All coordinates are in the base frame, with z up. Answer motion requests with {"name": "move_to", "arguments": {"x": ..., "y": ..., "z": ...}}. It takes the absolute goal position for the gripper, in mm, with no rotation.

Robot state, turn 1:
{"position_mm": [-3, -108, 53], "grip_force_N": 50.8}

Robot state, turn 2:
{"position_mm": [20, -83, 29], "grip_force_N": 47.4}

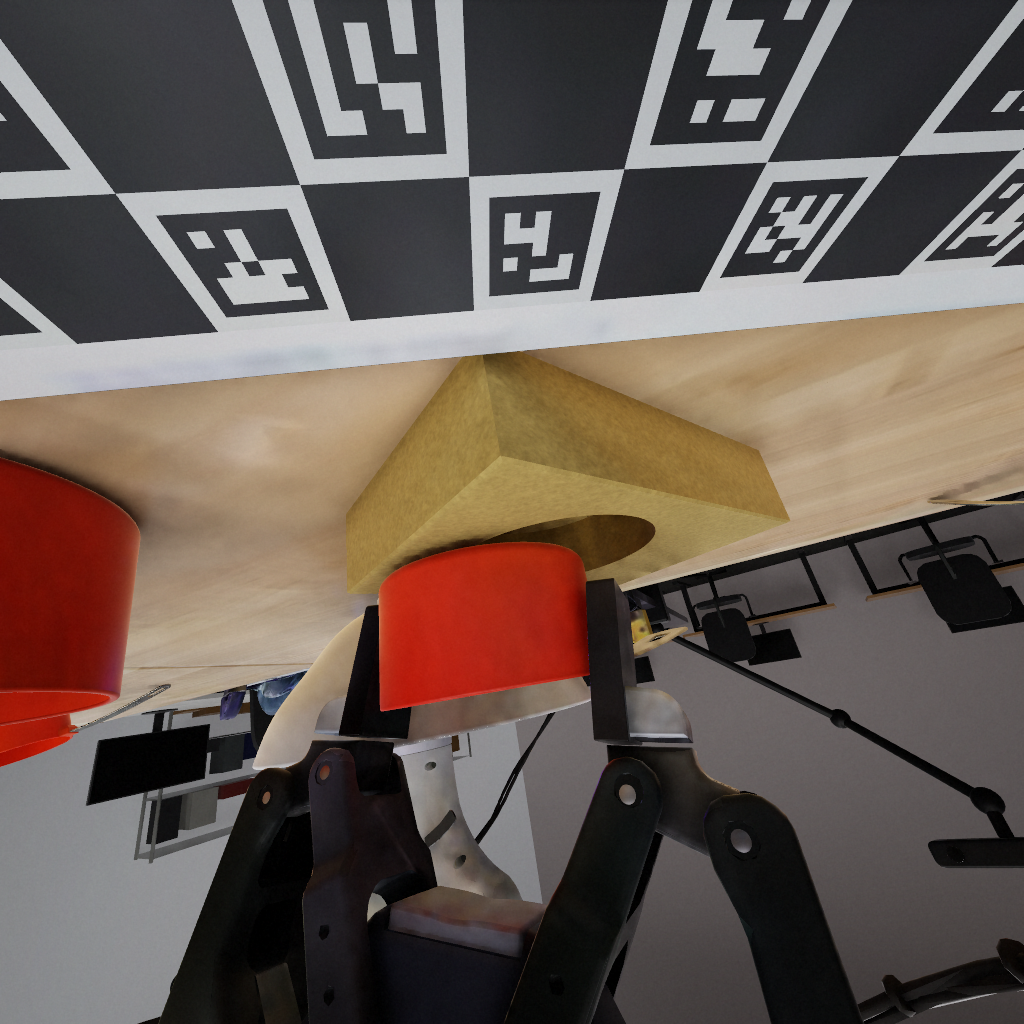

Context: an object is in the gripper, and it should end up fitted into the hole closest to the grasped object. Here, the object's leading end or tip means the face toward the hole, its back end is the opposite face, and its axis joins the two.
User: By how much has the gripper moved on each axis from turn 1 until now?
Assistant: [23, 25, -24]

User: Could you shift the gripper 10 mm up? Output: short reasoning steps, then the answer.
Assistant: Now at [20, -83, 29]
Move by [0, 0, 10]
x: 20 + 0 = 20
y: -83 + 0 = -83
z: 29 + 10 = 39
So: {"name": "move_to", "arguments": {"x": 20, "y": -83, "z": 39}}
